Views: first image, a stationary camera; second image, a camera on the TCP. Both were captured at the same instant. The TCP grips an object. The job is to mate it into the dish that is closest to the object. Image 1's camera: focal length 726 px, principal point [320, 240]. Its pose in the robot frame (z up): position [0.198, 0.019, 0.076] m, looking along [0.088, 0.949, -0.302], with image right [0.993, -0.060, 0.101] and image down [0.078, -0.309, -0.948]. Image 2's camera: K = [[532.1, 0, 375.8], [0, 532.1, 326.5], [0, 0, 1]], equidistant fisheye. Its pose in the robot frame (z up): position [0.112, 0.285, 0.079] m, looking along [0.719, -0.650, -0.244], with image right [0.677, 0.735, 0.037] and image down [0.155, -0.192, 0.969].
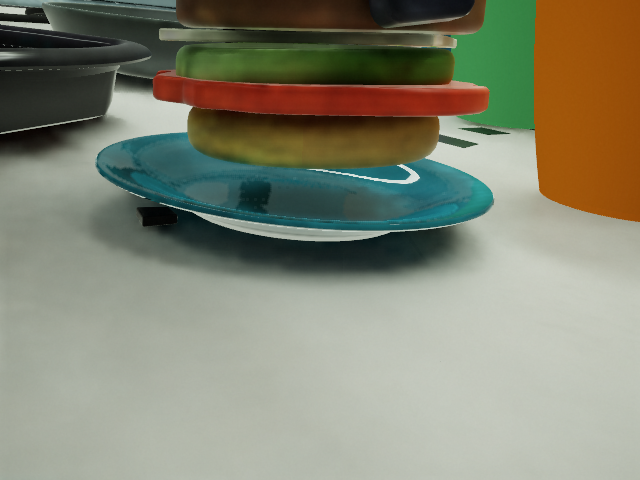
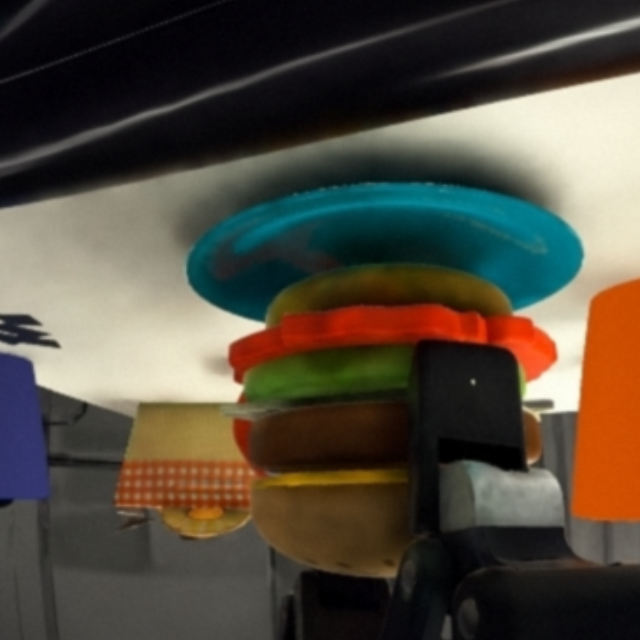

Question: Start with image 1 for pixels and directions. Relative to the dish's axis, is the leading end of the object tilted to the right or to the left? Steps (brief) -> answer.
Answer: Leading end at [313, 152]
30 mm back along its center line: [316, 28]
If it were straight, that would be at [325, 28]
The difference has a component of 9.5 px to the left
At about 4.16 px/mm, that's 9.5 / 4.16 = 2.3 mm
Its rear end leans asin(2.3 / 30) = 4° that way, so its leading end points to the right
So: right
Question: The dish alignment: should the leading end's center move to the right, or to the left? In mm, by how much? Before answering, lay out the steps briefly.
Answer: Leading end at [313, 152], dish at [297, 167]
Gap along the axis ≈ 4.8 mm
Pushed straight in, it lands at [311, 170]
Its miss has a component of 14.4 px to the right
Scale that way ≈ 3.92 px/mm
Offset = 14.4 / 3.92 = 3.7 mm
So: left, 3.7 mm
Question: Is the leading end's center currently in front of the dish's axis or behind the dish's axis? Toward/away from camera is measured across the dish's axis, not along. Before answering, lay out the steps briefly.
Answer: Image 1: leading end at [313, 152], dish at [297, 167]
Image 2: leading end at [389, 308], dish at [386, 285]
Let g be the gap along the axis, d the offset away from image 1's camera, and s the offset to the right in image 1
s ≈ 3.7 mm
In image 1 it looks 4.3 mm out along the axis: 0.98 g + 0.21 d = 4.3
In image 2 it looks 0.5 mm across the axis (right is positive): 0.8 d + 0.61 s = 0.5
Solving: g = 4.9 mm, d = -2.2 mm
So: in front
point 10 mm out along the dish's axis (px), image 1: [301, 128]
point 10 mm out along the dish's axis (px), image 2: [388, 324]
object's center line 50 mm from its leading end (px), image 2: [394, 508]
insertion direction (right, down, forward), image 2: [-0.04, -0.97, 0.24]
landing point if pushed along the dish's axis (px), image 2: [388, 290]
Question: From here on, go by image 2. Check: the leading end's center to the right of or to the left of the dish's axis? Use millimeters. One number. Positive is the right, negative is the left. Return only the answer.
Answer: 0.5
